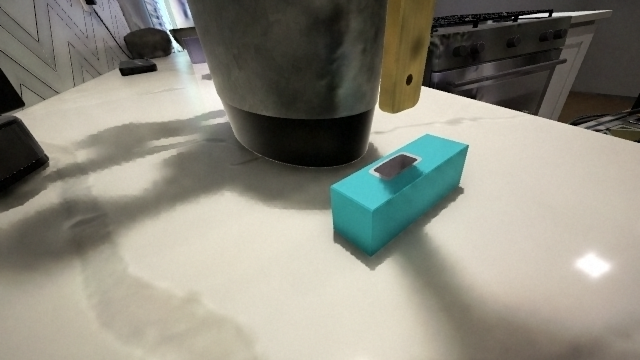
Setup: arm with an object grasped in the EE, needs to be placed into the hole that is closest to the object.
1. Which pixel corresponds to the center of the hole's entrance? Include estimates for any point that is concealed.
[395, 164]
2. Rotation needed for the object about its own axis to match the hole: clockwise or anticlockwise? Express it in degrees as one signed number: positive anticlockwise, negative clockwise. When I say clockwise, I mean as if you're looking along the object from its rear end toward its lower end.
0
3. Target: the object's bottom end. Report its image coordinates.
[397, 109]
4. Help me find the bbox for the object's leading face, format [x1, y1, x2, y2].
[380, 104, 414, 115]
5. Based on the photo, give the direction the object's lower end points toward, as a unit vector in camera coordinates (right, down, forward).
[0.04, 0.85, 0.52]
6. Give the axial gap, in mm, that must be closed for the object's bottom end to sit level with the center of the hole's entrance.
29 mm
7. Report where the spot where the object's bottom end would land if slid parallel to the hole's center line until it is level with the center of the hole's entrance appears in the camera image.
[393, 163]
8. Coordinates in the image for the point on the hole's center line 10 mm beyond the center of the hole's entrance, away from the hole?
[396, 147]
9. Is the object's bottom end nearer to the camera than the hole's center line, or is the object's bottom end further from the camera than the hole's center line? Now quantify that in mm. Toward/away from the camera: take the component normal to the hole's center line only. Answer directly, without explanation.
1 mm further
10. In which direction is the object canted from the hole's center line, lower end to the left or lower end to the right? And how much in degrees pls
3 degrees left
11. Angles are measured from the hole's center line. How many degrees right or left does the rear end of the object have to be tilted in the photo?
3° left.
